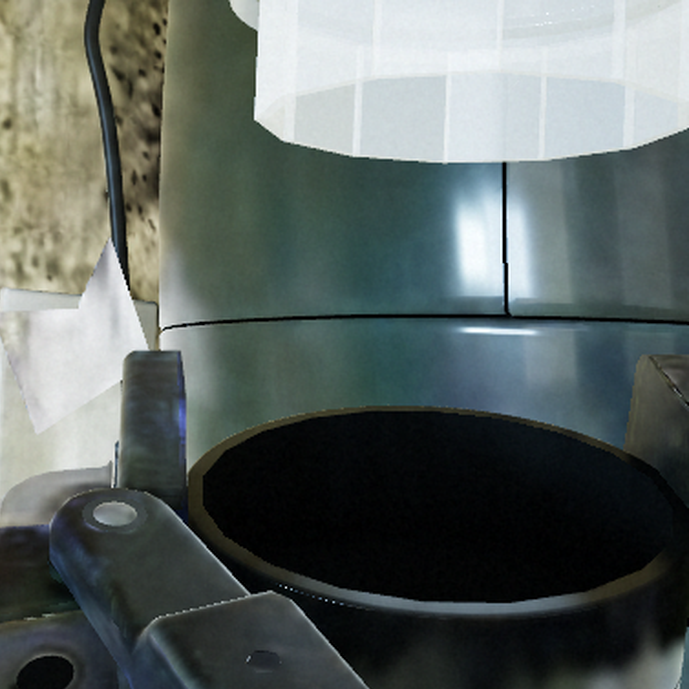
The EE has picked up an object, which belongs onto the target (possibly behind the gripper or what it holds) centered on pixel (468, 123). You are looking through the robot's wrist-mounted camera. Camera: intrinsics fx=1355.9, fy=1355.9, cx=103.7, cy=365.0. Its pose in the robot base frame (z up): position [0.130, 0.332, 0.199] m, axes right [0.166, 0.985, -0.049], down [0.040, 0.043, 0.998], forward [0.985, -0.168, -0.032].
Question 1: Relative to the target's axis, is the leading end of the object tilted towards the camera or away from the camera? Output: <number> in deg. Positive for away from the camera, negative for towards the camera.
-21
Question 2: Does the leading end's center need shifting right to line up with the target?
yes
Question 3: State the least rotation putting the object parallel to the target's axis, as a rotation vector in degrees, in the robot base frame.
[1, -21, 0]
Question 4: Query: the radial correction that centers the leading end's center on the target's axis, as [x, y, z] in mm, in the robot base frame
[5.9, 3.1, 0.0]
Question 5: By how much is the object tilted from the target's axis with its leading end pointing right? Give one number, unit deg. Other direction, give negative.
1
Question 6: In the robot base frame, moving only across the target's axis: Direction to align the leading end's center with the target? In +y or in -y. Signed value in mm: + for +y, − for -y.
3
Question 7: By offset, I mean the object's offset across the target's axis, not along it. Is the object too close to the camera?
Yes.
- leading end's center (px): [429, 491]
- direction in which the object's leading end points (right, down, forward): [-0.03, -0.95, -0.33]
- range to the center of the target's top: 16.5 cm
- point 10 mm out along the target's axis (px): [464, 209]
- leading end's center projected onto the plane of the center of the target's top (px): [444, 111]
